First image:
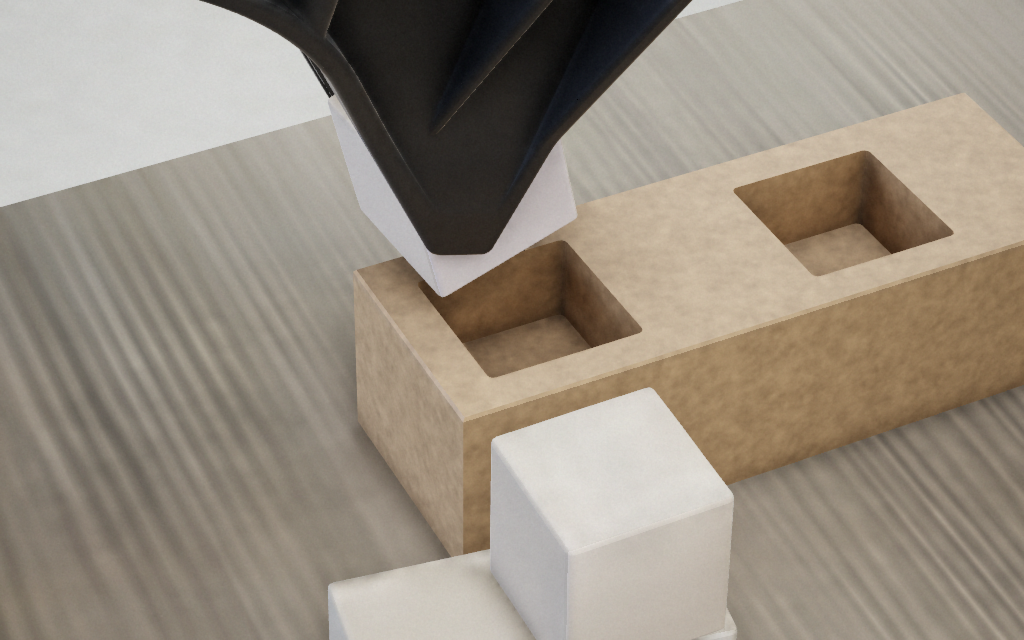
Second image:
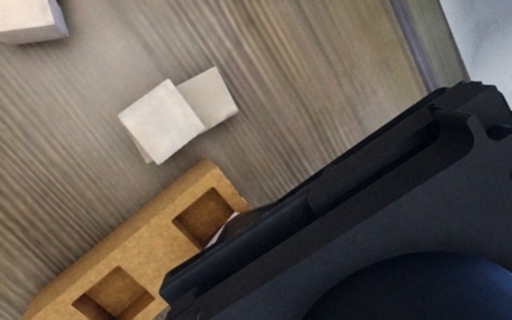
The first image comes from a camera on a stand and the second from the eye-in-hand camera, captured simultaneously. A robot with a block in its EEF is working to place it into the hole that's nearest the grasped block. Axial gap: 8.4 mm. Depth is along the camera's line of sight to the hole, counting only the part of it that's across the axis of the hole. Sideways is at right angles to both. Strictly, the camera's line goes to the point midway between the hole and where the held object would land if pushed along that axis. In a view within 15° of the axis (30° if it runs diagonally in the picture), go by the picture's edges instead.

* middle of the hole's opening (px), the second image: [208, 221]
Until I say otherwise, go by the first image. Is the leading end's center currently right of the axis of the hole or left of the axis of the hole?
left
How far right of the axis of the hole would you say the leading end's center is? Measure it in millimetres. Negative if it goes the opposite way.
-11
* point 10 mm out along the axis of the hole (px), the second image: [212, 227]
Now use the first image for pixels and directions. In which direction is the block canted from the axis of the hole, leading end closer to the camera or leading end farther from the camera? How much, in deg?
11 deg farther
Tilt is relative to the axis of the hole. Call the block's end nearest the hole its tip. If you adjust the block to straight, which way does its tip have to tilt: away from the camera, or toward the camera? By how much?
Toward the camera, 11 degrees
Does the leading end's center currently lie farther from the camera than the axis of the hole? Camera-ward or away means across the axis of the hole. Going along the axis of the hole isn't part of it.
yes
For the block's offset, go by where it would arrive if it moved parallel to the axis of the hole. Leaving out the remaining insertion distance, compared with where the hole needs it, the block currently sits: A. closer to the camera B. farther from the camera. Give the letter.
B
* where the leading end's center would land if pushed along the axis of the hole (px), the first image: [468, 249]
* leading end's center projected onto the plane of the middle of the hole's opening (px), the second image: [232, 241]
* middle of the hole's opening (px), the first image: [529, 306]
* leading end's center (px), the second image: [236, 247]
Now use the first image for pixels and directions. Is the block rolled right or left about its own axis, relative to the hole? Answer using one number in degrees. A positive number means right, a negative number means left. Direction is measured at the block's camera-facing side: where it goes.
5
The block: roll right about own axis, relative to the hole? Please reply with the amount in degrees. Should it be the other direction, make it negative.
5
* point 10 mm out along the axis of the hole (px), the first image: [529, 262]
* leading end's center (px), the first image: [468, 212]
